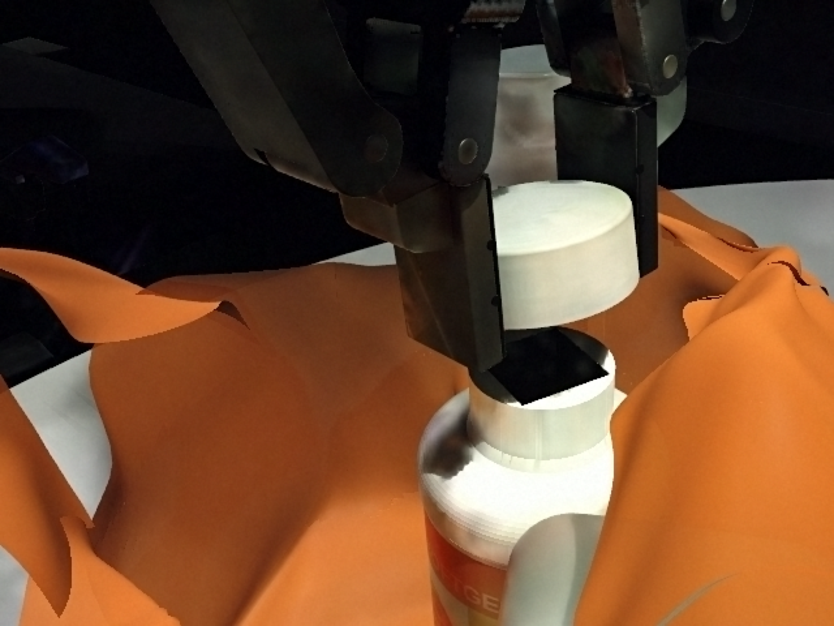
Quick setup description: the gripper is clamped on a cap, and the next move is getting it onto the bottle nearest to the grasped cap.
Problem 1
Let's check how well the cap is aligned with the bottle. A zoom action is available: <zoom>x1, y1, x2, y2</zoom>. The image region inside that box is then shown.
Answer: <zoom>370, 150, 700, 480</zoom>
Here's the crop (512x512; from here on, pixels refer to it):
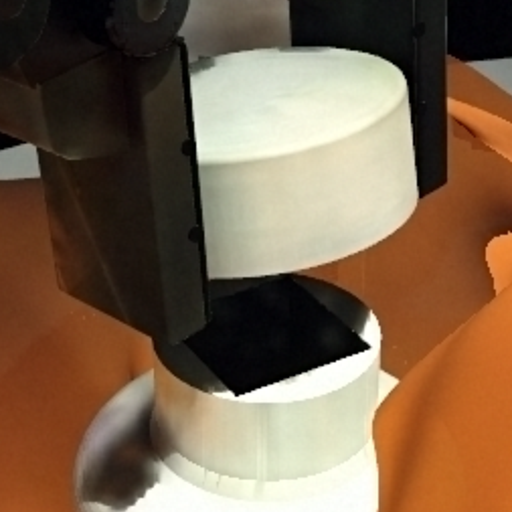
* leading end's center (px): [263, 209]
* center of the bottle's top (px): [265, 333]
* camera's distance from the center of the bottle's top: 21.2 cm
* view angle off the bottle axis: 54.8°
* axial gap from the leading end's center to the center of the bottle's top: 19.4 mm
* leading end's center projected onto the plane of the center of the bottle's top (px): [264, 332]

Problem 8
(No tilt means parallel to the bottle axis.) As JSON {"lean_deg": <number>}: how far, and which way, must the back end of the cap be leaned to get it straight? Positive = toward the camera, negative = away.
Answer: {"lean_deg": 7.1}

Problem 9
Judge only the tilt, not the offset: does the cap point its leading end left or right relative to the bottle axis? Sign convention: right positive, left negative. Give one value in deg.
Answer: 7.1

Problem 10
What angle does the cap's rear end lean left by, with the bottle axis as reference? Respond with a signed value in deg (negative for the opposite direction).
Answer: 7.1
